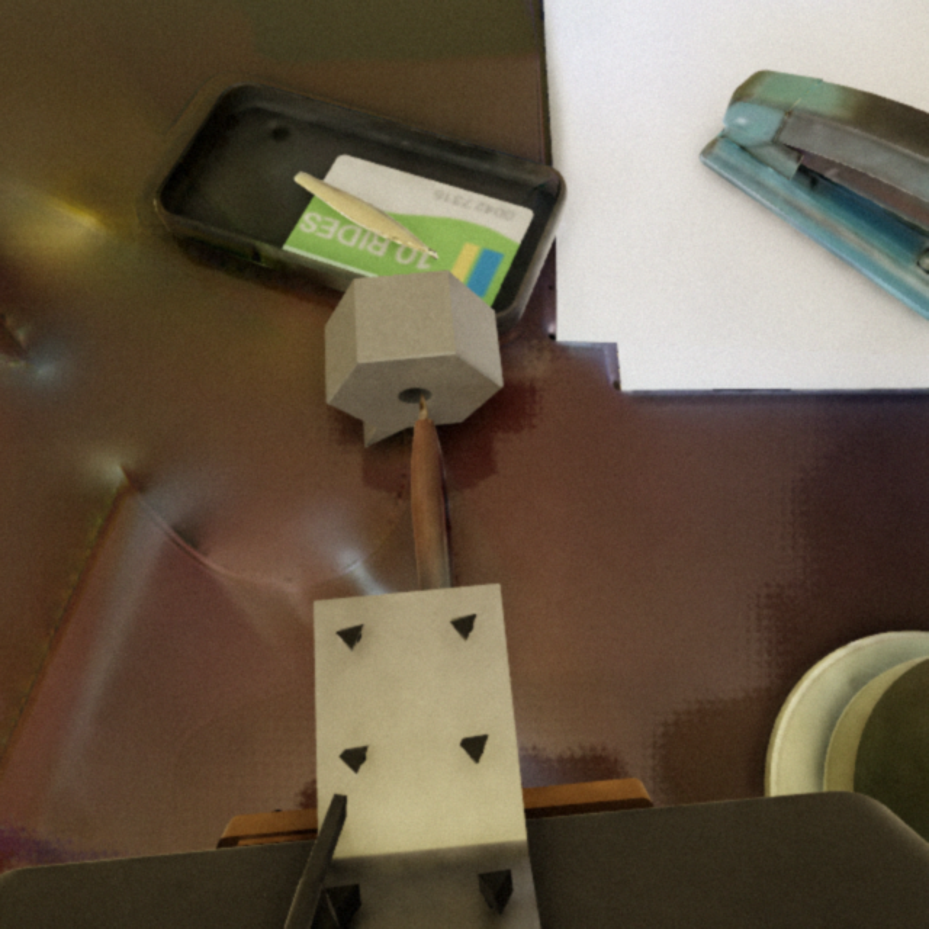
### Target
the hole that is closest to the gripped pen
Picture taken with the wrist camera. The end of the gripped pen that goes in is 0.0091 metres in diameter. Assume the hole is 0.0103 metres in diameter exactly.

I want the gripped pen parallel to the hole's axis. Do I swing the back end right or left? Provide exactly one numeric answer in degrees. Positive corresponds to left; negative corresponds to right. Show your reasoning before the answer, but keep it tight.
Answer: Leading end at (422, 394)
30 mm back along its center line: (430, 495)
If it were straight, that would be at (429, 493)
The difference has a component of 0.7 px right
At about 3.65 px/mm, that's 0.7 / 3.65 = 0.2 mm
Its back end leans asin(0.2 / 30) = 0° that way
Answer: 0
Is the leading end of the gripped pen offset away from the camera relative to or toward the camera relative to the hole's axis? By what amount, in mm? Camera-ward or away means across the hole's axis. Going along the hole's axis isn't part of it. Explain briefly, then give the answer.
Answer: Leading end at (422, 394), hole at (414, 395)
Gap along the axis ≈ 2.9 mm
Pushed straight in, it lands at (421, 385)
Its miss has a component of 9.8 px toward the camera
Scale that way ≈ 1.54 px/mm
Offset = 9.8 / 1.54 = 6.4 mm
Answer: toward, 6.4 mm
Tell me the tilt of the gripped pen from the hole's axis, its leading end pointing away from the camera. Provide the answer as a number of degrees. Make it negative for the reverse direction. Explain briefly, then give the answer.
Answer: Leading end at (422, 394)
30 mm back along its center line: (430, 495)
If it were straight, that would be at (429, 493)
The difference has a component of 2.7 px away from the camera
At about 1.15 px/mm, that's 2.7 / 1.15 = 2.3 mm
Its back end leans asin(2.3 / 30) = 4° that way, so its leading end points toward the camera
Answer: -4
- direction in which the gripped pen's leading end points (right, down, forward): [-0.09, -0.96, 0.28]
